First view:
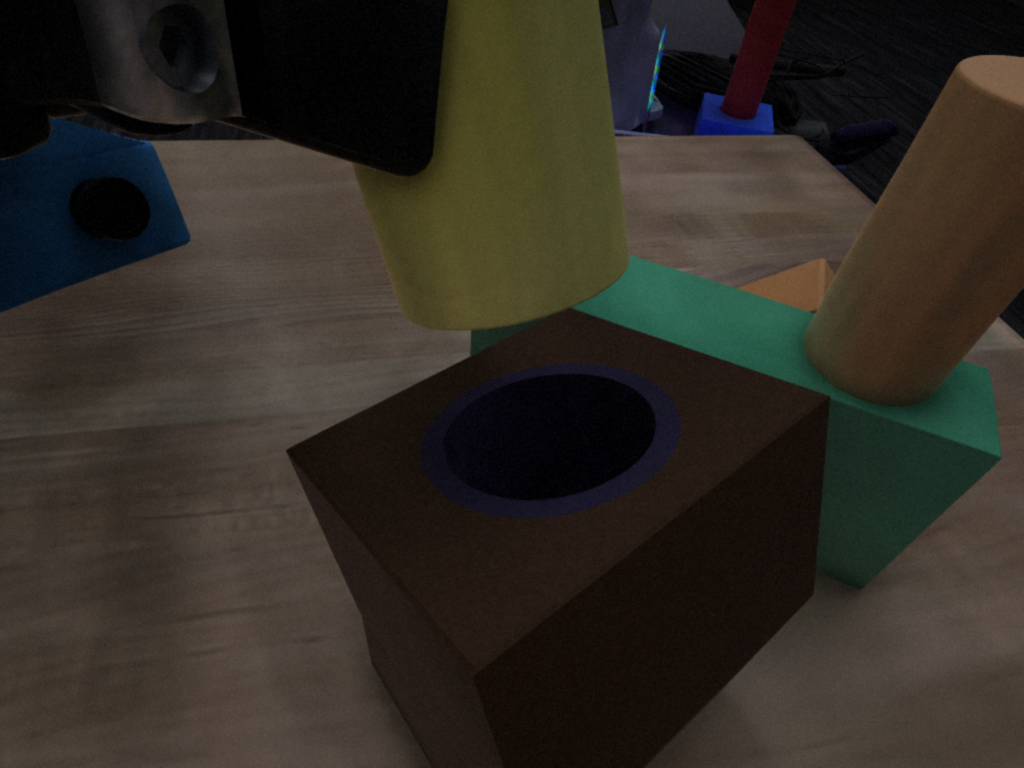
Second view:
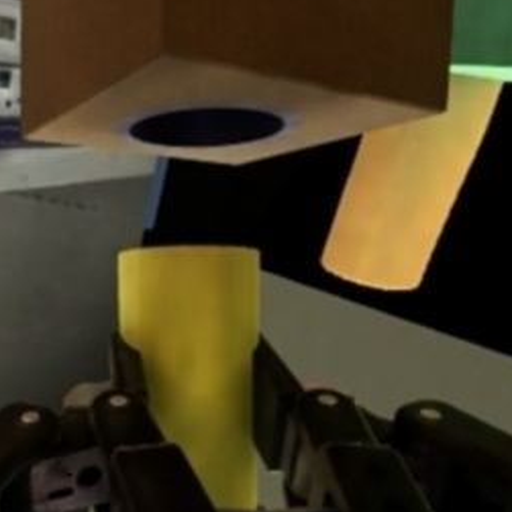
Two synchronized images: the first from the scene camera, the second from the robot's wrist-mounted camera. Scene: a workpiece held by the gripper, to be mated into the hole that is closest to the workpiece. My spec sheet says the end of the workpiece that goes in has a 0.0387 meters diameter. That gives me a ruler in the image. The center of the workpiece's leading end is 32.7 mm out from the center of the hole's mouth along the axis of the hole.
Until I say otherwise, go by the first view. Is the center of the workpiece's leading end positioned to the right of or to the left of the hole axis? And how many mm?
1.0 mm left

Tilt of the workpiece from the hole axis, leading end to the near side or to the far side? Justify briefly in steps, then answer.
If it were straight, the workpiece would be seen about 69° from end-on
It's seen about 71° from end-on
Its rear end leans 71 - 69 = 2° to the far side, so its leading end points to the near side
=> Near side

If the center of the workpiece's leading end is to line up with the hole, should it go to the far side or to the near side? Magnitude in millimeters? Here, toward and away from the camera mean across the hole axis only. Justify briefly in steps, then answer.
The first view: leading end at (511, 279), hole at (546, 428)
The second view: leading end at (187, 252), hole at (205, 130)
Let g be the gap along the axis, d the offset away from the first view's camera, and s the offset to the right in the first view
s ≈ -1.0 mm
In the first view it looks 24.9 mm out along the axis: 0.82 g + 0.57 d = 24.9
In the second view it looks -3.8 mm across the axis (right is positive): 0.94 d + 0.33 s = -3.8
Solving: g = 32.9 mm, d = -3.7 mm
=> 3.7 mm to the far side

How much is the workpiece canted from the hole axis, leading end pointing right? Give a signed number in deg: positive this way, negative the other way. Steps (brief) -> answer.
Leading end at (511, 279)
30 mm back along its center line: (464, 81)
If it were straight, that would be at (472, 79)
The difference has a component of 8.0 px left
At about 7.12 px/mm, that's 8.0 / 7.12 = 1.1 mm
Its rear end leans asin(1.1 / 30) = 2° that way, so its leading end points right
=> 2
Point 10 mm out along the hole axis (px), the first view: (538, 384)
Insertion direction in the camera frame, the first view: [0.18, 0.85, 0.50]
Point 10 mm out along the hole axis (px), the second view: (203, 168)
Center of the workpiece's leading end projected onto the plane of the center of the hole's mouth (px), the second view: (190, 130)
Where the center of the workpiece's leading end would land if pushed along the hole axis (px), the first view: (543, 439)
